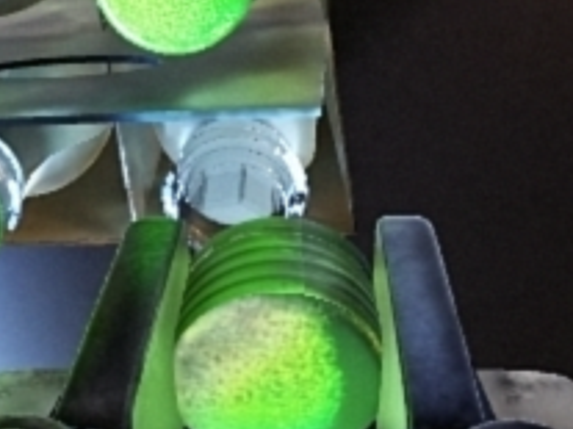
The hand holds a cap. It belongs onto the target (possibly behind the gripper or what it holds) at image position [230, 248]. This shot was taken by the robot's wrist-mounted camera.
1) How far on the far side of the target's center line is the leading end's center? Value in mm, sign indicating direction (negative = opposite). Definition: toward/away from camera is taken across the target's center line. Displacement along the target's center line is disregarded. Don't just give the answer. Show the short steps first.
Leading end at [278, 302], target at [230, 248]
Gap along the axis ≈ 35.1 mm
Pushed straight on, it lands at [275, 181]
Its miss has a component of 68.2 px closer to the camera
Scale that way ≈ 5.06 px/mm
Offset = 68.2 / 5.06 = 13.5 mm
=> -13.5
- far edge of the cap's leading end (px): [274, 379]
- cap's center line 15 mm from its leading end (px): [278, 374]
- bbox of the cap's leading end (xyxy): [179, 214, 376, 379]
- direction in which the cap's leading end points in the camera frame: [0.00, -0.38, 0.93]
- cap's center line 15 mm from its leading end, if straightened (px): [280, 377]
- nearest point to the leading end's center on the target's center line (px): [221, 378]
